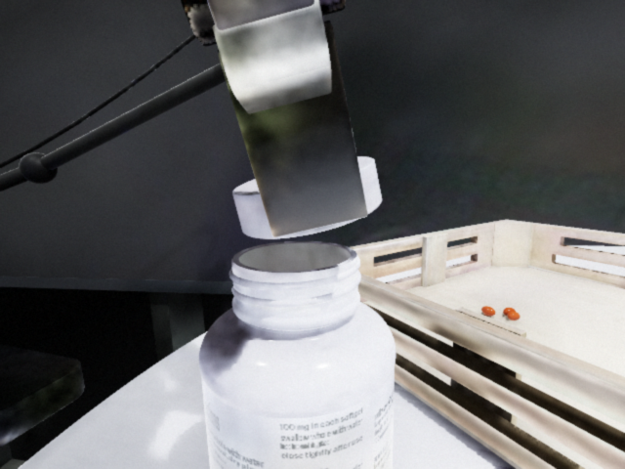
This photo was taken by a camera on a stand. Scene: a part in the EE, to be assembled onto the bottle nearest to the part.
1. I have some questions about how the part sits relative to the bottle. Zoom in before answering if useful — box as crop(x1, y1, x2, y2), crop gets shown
crop(190, 120, 490, 420)
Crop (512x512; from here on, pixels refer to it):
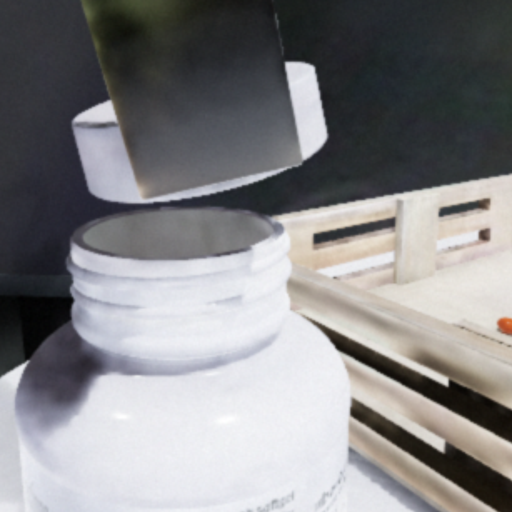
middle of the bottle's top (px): (178, 228)
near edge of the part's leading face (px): (214, 193)
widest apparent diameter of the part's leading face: 244 px
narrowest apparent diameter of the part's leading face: 62 px
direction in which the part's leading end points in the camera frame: [0.22, 0.93, 0.31]
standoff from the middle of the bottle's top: 11.4 mm
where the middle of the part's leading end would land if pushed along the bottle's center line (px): (208, 223)
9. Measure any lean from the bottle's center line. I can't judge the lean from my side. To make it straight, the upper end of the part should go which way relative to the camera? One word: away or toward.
away
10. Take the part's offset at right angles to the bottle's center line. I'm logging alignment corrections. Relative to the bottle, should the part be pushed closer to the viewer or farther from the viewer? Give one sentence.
It should be pushed closer to the viewer.
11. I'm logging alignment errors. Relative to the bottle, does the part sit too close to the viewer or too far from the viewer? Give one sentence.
It sits too far from the viewer.
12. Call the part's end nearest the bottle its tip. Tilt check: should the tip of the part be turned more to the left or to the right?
left
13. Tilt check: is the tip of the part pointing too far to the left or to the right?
right
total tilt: 13°
